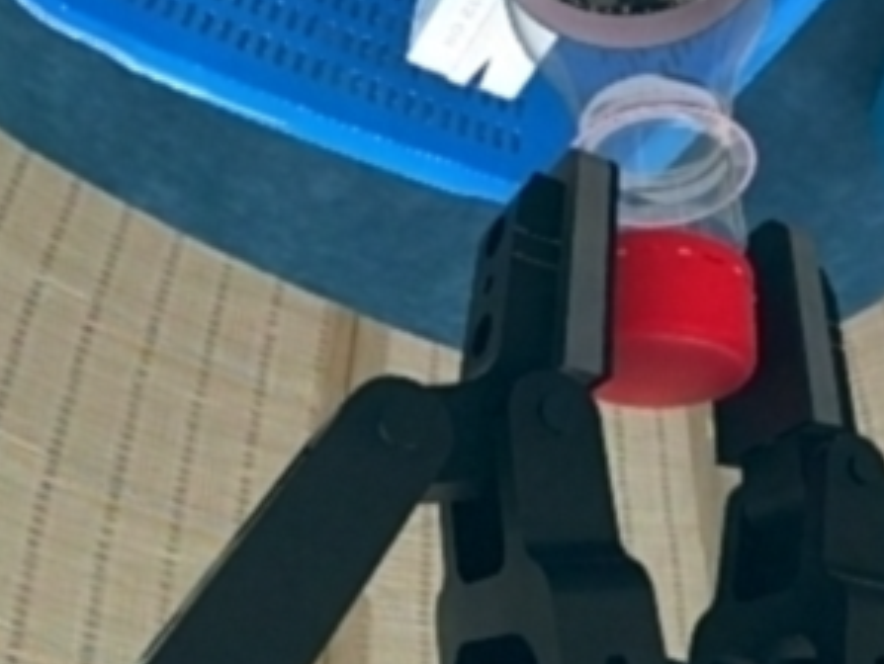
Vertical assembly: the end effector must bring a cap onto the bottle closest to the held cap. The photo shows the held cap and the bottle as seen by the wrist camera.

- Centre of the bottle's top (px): (669,251)
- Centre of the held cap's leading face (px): (655,280)
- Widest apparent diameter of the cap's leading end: 193 px
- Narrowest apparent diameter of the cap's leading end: 96 px
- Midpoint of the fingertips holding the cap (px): (666,251)
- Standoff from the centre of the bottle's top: 3.5 mm
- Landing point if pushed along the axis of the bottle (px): (653,262)
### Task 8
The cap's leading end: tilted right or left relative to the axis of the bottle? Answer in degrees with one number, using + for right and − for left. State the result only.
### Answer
5
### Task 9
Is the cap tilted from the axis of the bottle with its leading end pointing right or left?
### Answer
Right
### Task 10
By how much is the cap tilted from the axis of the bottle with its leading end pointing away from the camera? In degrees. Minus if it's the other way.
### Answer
0
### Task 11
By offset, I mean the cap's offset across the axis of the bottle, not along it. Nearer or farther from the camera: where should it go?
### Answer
nearer
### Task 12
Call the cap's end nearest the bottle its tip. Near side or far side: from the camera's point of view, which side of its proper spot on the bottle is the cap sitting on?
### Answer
Far side
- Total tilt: 5°
